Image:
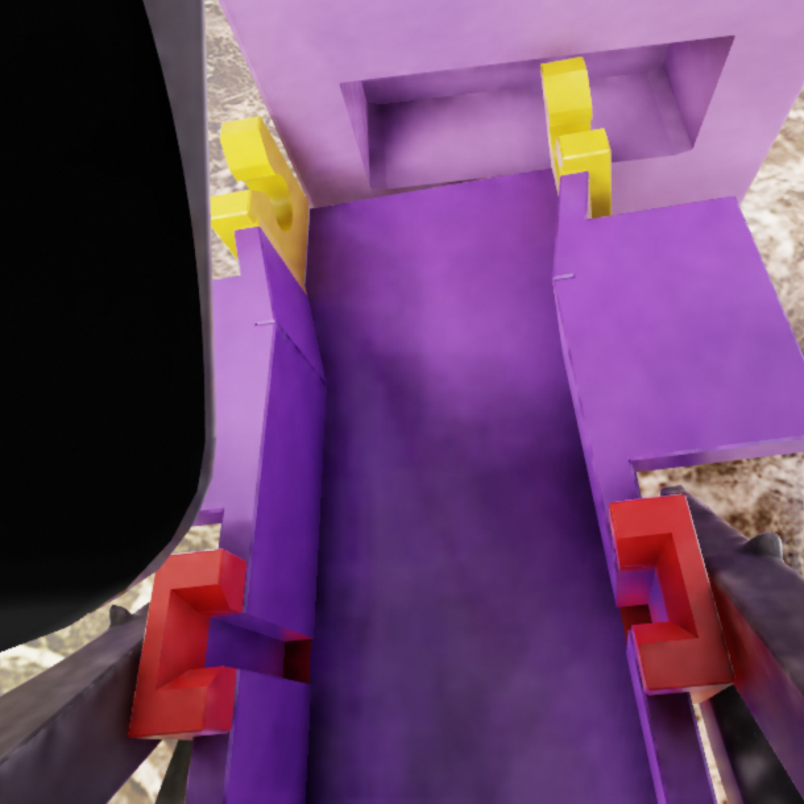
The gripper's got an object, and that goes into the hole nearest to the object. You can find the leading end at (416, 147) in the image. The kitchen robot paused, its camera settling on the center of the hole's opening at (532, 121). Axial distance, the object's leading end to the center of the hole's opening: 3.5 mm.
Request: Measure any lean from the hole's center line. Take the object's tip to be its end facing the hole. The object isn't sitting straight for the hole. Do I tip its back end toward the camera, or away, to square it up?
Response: Away
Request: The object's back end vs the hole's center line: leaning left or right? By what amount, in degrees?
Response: 0°
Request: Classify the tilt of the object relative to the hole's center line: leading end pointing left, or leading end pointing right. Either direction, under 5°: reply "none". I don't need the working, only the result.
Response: none
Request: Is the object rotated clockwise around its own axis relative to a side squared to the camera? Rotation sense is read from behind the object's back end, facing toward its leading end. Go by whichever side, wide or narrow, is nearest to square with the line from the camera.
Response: no
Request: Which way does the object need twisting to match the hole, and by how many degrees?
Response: Clockwise, 6°
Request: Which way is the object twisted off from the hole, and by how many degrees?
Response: Counterclockwise, 6°
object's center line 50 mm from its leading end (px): (436, 451)
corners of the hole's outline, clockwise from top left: (338, 83), (735, 34), (691, 153), (371, 191)
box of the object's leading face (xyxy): [221, 55, 588, 220]
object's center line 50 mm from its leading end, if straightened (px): (444, 461)
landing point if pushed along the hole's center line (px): (414, 130)
